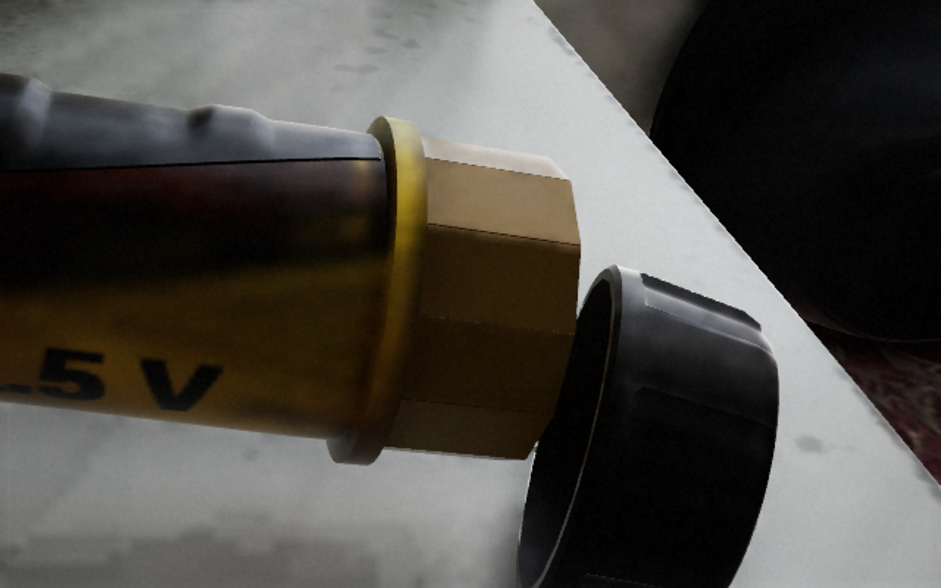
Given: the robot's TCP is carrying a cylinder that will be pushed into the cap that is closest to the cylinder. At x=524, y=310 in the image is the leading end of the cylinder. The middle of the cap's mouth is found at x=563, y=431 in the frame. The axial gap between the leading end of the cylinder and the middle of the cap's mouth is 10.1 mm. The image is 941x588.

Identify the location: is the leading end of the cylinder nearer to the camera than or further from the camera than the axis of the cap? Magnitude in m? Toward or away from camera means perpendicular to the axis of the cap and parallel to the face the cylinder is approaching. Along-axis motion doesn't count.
0.0009 m further
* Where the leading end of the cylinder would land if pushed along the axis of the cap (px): x=589, y=327
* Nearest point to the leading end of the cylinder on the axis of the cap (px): x=498, y=414
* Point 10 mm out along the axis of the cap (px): x=498, y=414
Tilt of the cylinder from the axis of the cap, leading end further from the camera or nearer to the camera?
Further
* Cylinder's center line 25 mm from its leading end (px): x=361, y=290
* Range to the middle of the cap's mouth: 18.6 cm
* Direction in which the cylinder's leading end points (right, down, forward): [0.96, 0.12, 0.26]
